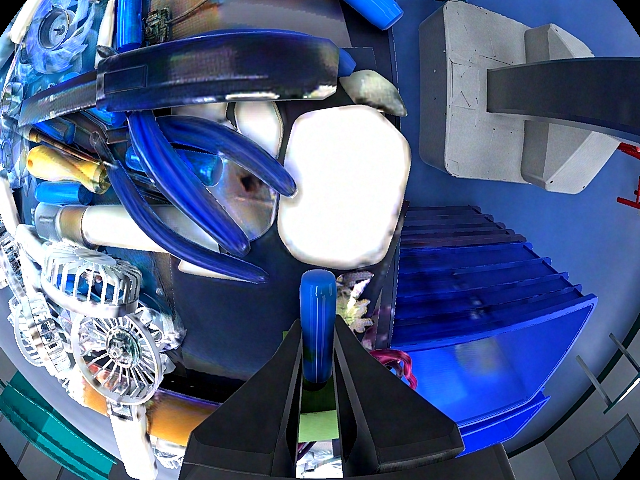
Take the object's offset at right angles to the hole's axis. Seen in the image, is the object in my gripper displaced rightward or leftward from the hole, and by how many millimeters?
Rightward, 2.6 mm

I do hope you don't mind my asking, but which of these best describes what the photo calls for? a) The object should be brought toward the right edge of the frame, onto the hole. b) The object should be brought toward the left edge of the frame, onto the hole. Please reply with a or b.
b

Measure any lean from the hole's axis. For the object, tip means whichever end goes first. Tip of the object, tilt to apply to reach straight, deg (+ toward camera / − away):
-4°

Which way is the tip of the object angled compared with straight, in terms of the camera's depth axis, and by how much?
Toward the camera, 4°

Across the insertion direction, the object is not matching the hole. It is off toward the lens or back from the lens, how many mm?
Back from the lens, 1.9 mm.

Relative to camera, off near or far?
Far

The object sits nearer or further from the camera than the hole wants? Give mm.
Further, 1.9 mm.
